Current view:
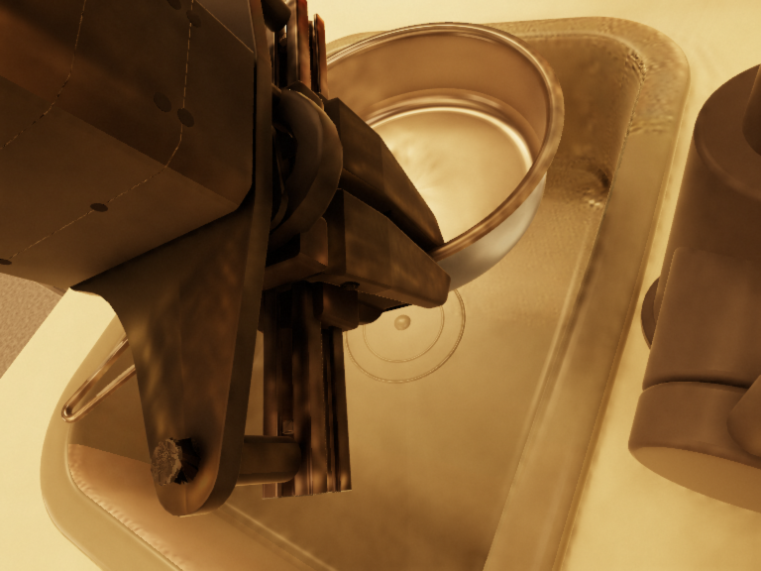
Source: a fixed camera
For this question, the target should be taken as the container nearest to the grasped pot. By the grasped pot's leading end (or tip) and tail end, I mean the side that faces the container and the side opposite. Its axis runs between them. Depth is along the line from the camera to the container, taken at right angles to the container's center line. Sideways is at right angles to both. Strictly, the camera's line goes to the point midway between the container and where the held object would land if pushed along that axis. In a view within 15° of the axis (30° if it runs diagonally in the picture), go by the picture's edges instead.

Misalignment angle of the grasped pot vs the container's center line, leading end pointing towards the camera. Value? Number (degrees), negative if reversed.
-2
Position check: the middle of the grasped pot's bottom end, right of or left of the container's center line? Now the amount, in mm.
26 mm right
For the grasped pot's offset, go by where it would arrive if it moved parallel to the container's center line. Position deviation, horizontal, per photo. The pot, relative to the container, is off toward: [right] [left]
Right
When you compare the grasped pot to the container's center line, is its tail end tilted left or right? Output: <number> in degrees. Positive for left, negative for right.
-1
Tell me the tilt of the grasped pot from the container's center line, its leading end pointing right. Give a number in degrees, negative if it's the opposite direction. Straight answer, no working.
-1
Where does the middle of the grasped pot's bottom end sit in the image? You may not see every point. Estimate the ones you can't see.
(408, 194)
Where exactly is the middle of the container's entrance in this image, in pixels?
(349, 243)
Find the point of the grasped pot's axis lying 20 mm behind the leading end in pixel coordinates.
(391, 152)
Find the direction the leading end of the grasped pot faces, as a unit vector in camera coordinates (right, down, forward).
[0.31, 0.49, 0.81]
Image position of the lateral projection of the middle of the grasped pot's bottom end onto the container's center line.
(341, 231)
